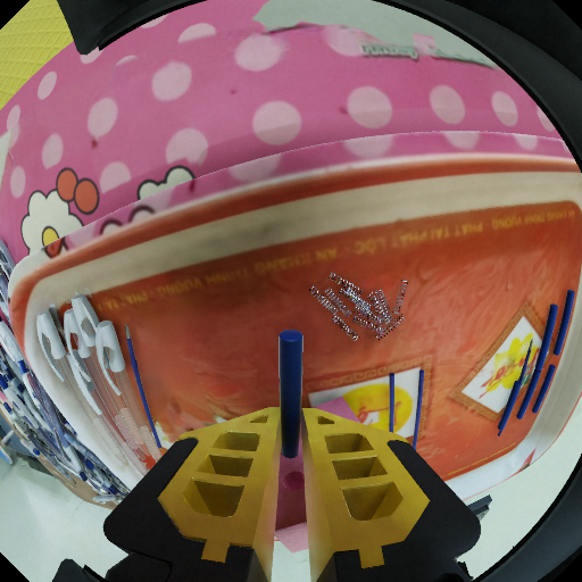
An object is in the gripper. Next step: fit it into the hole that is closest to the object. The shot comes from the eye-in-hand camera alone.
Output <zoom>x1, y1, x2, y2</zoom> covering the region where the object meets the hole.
<zoom>240, 400, 370, 530</zoom>
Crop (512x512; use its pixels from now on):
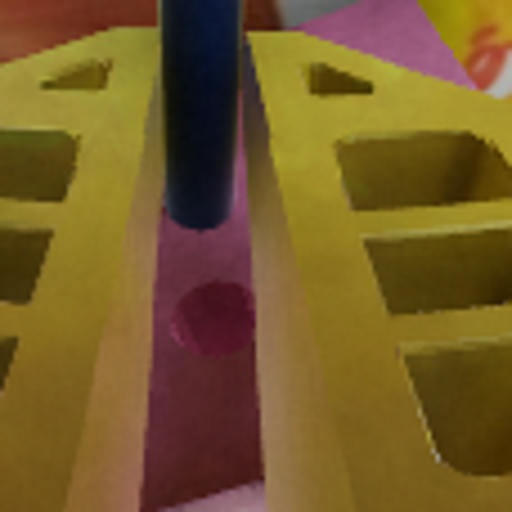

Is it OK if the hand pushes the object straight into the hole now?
Not yet. Tilt the object's rear end 11° left and 4° away from the camera, pivoting on its leading end. Move the object 3 mm left. Then push it straight in.

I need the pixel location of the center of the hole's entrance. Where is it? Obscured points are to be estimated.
(216, 318)

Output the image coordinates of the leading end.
(199, 206)

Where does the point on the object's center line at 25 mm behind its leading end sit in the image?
(200, 41)

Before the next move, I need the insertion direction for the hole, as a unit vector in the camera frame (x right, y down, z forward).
[0.20, 0.92, 0.35]

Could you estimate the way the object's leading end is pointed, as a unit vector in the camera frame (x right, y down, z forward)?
[0.00, 0.93, 0.36]

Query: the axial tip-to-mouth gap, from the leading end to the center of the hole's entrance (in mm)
21 mm

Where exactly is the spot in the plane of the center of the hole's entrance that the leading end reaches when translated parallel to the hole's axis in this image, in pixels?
(239, 304)

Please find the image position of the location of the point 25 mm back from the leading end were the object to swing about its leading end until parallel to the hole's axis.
(139, 43)
